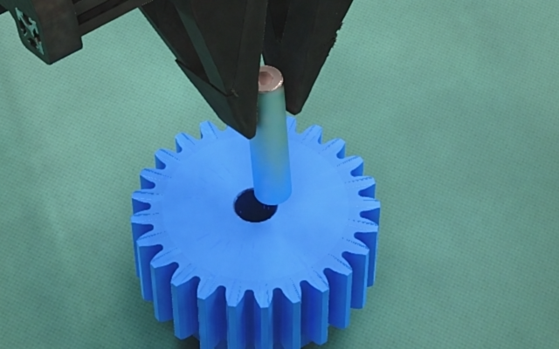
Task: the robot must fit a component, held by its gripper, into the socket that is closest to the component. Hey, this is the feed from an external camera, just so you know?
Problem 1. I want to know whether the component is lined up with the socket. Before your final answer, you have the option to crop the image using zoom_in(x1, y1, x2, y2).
zoom_in(140, 60, 370, 290)
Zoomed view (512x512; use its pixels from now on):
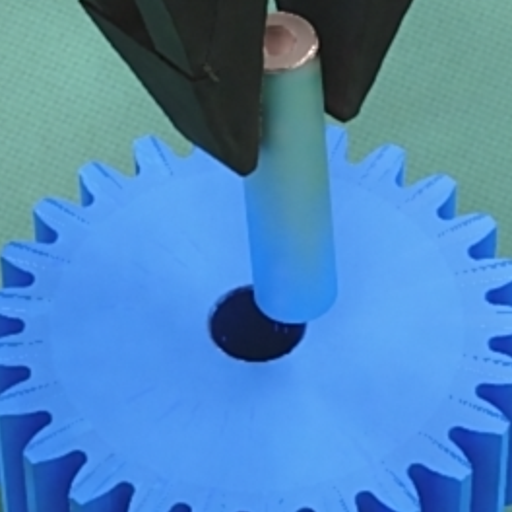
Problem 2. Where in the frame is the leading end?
[296, 294]
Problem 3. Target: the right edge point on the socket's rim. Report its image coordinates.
[303, 322]
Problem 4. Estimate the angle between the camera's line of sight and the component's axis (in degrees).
42.7
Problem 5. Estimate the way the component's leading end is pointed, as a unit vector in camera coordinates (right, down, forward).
[0.06, 0.68, 0.73]
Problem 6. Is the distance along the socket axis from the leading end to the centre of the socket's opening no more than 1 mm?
No
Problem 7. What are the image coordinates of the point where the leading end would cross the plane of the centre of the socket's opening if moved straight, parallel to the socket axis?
[296, 341]
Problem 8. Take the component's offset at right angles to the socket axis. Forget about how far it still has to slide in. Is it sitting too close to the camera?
Yes
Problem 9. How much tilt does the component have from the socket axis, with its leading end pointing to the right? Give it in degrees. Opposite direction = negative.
3.3
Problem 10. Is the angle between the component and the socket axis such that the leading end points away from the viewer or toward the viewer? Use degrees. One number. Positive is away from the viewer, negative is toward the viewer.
-3.5
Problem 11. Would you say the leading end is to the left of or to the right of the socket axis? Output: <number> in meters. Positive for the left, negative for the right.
-0.0057
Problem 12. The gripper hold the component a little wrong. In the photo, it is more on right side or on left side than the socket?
Right side
